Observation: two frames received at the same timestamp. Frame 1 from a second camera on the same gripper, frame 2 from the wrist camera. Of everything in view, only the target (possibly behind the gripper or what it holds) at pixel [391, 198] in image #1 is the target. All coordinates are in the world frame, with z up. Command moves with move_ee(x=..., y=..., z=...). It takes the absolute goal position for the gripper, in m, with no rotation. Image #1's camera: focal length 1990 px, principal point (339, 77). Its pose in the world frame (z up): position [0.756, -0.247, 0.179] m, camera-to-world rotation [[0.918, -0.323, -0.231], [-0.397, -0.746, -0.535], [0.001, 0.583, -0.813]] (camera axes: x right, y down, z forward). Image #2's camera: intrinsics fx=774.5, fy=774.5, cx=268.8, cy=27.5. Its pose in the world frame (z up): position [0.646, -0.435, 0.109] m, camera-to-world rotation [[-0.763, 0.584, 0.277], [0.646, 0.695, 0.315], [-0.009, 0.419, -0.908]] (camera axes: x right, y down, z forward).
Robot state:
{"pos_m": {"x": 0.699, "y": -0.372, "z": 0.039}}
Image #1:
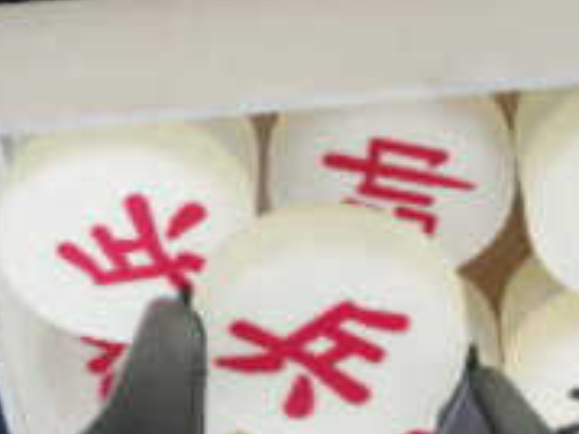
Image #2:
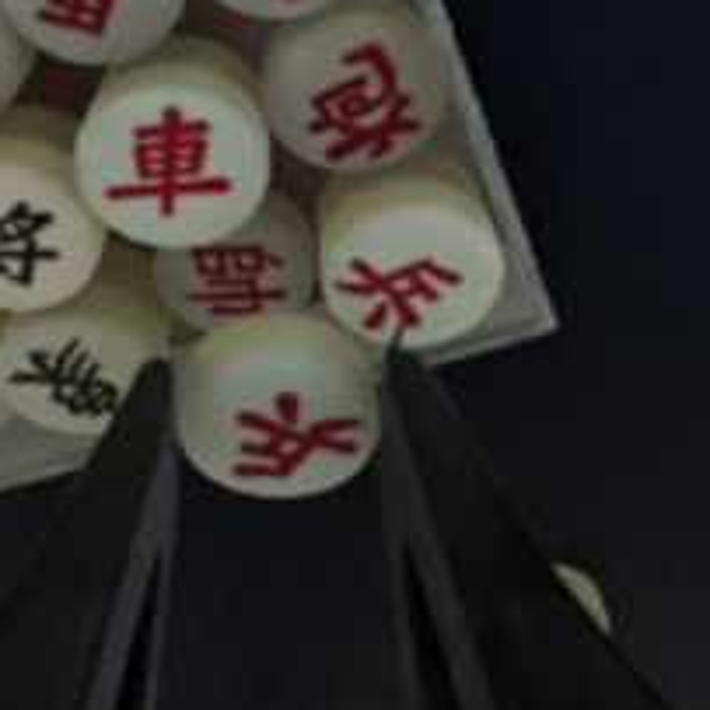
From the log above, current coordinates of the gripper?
{"x": 0.699, "y": -0.372, "z": 0.039}

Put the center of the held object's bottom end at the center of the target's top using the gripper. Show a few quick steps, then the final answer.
Now at {"x": 0.699, "y": -0.372, "z": 0.039}
Move by {"x": 0.005, "y": -0.005, "z": -0.018}
x: 0.699 + 0.005 = 0.704
y: -0.372 - 0.005 = -0.377
z: 0.039 - 0.018 = 0.021
Answer: move_ee(x=0.704, y=-0.377, z=0.021)
